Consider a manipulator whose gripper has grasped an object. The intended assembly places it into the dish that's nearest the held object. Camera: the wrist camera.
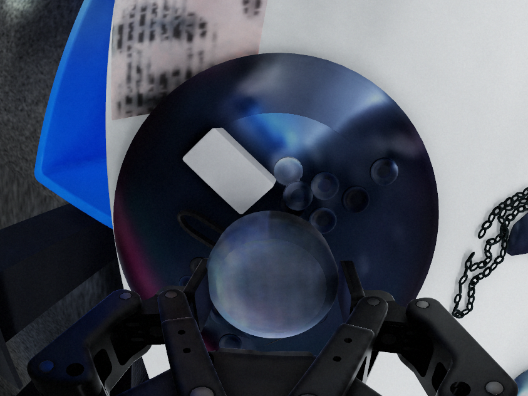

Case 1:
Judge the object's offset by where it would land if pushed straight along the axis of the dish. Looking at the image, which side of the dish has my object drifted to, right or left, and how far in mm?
Right, 4.8 mm

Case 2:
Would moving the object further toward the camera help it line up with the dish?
No

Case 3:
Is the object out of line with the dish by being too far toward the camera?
Yes
